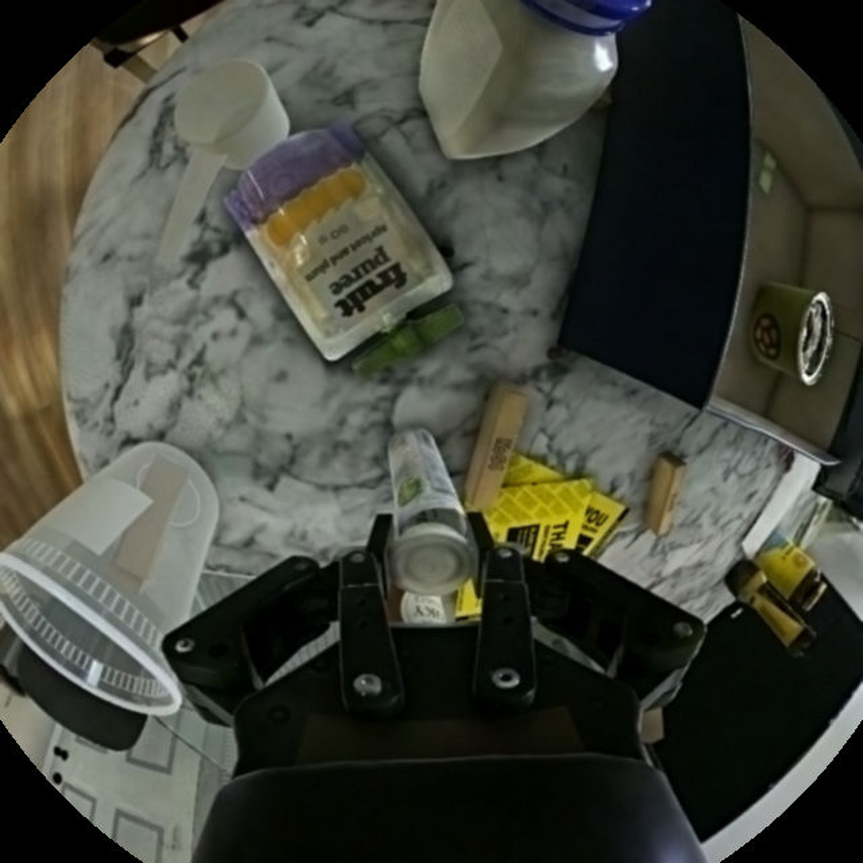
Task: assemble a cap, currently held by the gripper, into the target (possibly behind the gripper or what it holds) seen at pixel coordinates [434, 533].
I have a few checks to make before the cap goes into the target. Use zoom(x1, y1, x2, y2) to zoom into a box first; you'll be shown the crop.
zoom(340, 440, 500, 600)
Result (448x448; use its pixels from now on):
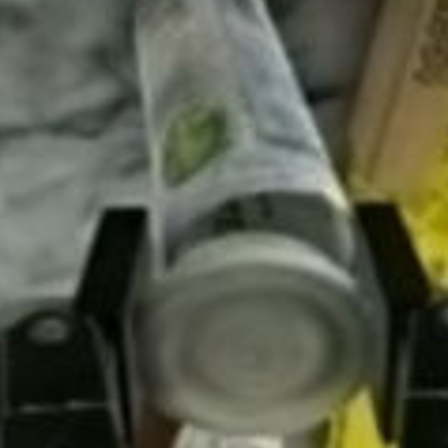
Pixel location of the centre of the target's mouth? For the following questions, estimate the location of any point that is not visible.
(265, 262)
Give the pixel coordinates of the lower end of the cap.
(252, 306)
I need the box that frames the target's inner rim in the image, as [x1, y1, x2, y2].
[173, 190, 353, 327]
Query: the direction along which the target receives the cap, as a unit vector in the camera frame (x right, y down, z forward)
[-0.17, -0.41, 0.90]
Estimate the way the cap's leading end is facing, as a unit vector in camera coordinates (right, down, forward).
[-0.03, -0.38, 0.93]
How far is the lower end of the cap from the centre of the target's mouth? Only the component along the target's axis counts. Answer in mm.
8.5 mm
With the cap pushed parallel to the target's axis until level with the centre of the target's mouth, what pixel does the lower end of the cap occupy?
(243, 269)
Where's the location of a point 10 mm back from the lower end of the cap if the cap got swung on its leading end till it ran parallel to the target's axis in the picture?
(264, 354)
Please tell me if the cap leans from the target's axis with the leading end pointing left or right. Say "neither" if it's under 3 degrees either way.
Right
